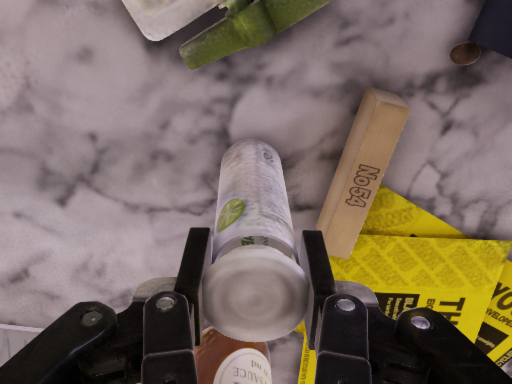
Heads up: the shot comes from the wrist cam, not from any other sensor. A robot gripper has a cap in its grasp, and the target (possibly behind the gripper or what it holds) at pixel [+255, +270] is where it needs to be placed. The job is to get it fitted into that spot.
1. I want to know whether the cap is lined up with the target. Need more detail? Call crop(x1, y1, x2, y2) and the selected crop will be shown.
crop(150, 150, 330, 330)
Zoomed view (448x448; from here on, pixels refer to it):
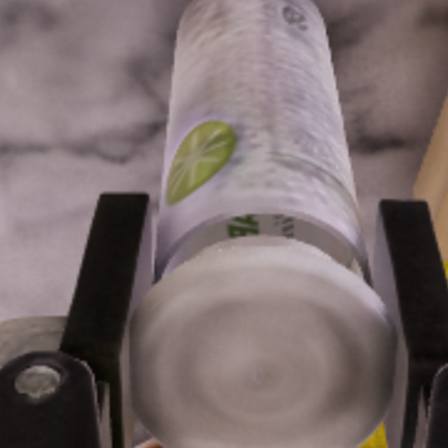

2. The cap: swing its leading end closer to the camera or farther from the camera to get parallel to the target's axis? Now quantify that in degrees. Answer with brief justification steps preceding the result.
If it were straight, the cap would be seen about 39° from end-on
It's seen about 37° from end-on
Its back end leans 39 - 37 = 2° closer to the camera, so its leading end points farther from the camera
=> closer, 2°

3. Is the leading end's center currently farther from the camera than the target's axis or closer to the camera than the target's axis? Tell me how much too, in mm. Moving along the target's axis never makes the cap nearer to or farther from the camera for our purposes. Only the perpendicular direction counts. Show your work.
Leading end at [261, 322], target at [262, 300]
Gap along the axis ≈ 2.7 mm
Pushed straight in, it lands at [260, 309]
Its miss has a component of 9.2 px farther from the camera
Scale that way ≈ 5.98 px/mm
Offset = 9.2 / 5.98 = 1.5 mm
=> farther, 1.5 mm

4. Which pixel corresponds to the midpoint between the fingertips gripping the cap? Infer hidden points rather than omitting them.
[261, 248]

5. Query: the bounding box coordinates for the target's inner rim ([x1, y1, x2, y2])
[158, 213, 365, 380]

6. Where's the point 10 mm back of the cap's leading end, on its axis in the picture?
[261, 371]

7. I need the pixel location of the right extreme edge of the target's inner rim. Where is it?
[366, 296]

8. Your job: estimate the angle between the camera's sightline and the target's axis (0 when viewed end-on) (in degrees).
38°
